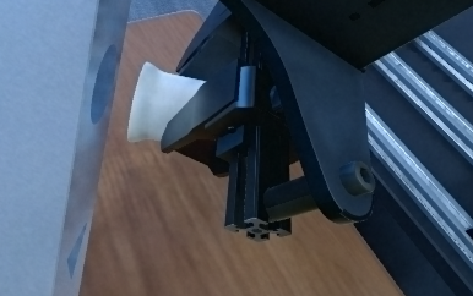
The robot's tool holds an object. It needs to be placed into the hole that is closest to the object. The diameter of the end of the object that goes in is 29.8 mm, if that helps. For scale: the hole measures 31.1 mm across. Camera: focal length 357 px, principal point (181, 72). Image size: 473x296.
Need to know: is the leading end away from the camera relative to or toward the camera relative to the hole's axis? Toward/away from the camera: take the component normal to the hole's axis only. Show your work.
Leading end at (138, 101), hole at (104, 84)
Gap along the axis ≈ 14.3 mm
Pushed straight in, it lands at (100, 92)
Its miss has a component of 2.1 px toward the camera
Scale that way ≈ 0.58 px/mm
Offset = 2.1 / 0.58 = 3.6 mm
Final answer: toward
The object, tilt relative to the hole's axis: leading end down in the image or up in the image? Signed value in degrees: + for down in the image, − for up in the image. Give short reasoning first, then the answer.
Leading end at (138, 101)
10 mm back along its center line: (164, 107)
If it were straight, that would be at (164, 107)
The difference has a component of 0.5 px up in the image
At about 2.73 px/mm, that's 0.5 / 2.73 = 0.2 mm
Its rear end leans asin(0.2 / 10) = 1° that way, so its leading end points down in the image
Final answer: 1
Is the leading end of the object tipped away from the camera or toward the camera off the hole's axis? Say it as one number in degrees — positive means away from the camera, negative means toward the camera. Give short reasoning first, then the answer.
If it were straight, the object would be seen about 84° from end-on
It's seen about 83° from end-on
Its rear end leans 84 - 83 = 1° toward the camera, so its leading end points away from the camera
Final answer: 1
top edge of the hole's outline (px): (114, 44)
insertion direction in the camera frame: [-0.98, -0.22, 0.01]
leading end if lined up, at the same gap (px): (141, 92)
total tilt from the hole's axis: 1°
